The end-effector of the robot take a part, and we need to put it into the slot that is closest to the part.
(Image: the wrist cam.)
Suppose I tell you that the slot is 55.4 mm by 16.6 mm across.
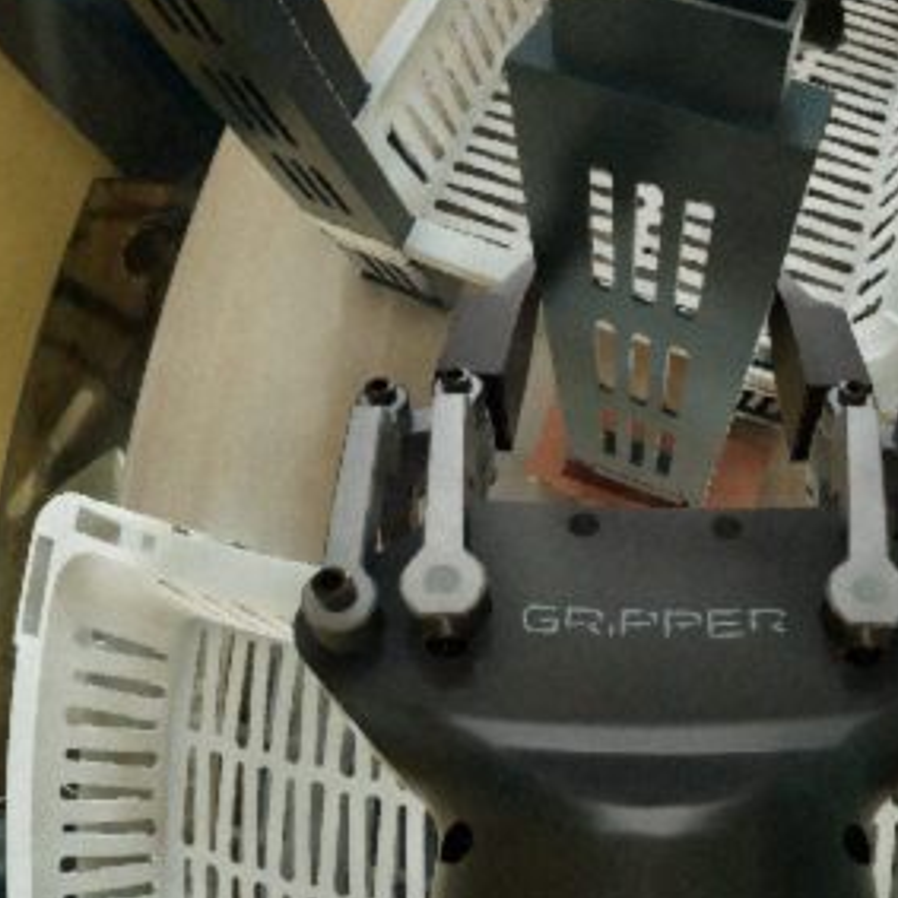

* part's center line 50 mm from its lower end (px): (643, 436)
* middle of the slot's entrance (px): (629, 479)
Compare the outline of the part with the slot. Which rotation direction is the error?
Clockwise
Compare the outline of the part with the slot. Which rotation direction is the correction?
Counterclockwise
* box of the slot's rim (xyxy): [560, 438, 699, 518]
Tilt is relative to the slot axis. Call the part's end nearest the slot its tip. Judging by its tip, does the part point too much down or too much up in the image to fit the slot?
down
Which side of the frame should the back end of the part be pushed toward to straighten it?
Left
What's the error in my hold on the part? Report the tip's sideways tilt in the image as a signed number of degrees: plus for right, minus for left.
-2°
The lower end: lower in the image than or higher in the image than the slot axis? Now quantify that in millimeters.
lower, 0.4 mm
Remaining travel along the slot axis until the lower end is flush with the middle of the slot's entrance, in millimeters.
Can't tell exactly from nearly end-on: about 0 to 24 mm. A side view would help.
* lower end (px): (640, 478)
